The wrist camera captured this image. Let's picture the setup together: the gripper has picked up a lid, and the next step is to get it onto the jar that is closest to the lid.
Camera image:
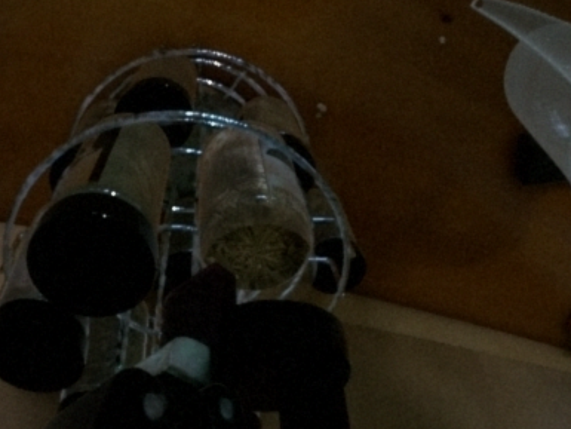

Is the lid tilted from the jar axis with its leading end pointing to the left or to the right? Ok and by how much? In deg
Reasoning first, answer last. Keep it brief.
Leading end at [269, 344]
10 mm back along its center line: [271, 375]
If it were straight, that would be at [273, 370]
The difference has a component of 2.9 px to the left
At about 3.59 px/mm, that's 2.9 / 3.59 = 0.8 mm
Its tail end leans asin(0.8 / 10) = 5° that way, so its leading end points to the right
Answer: Right, 5°

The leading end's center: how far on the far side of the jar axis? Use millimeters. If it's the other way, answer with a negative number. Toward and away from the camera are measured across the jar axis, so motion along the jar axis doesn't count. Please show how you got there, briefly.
Leading end at [269, 344], jar at [256, 252]
Gap along the axis ≈ 44.8 mm
Pushed straight on, it lands at [257, 251]
Its miss has a component of 0.2 px nearer to the camera
Scale that way ≈ 2.23 px/mm
Offset = 0.2 / 2.23 = 0.1 mm
Answer: -0.1

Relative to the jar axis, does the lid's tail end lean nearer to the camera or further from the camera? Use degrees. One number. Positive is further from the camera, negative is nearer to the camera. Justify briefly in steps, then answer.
If it were straight, the lid would be seen about 48° from end-on
It's seen about 60° from end-on
Its tail end leans 60 - 48 = 12° further from the camera, so its leading end points nearer to the camera
Answer: 12

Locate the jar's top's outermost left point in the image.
[205, 259]

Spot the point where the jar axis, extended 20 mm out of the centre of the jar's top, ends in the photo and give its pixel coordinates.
[261, 288]

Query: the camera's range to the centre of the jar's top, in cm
17.2 cm
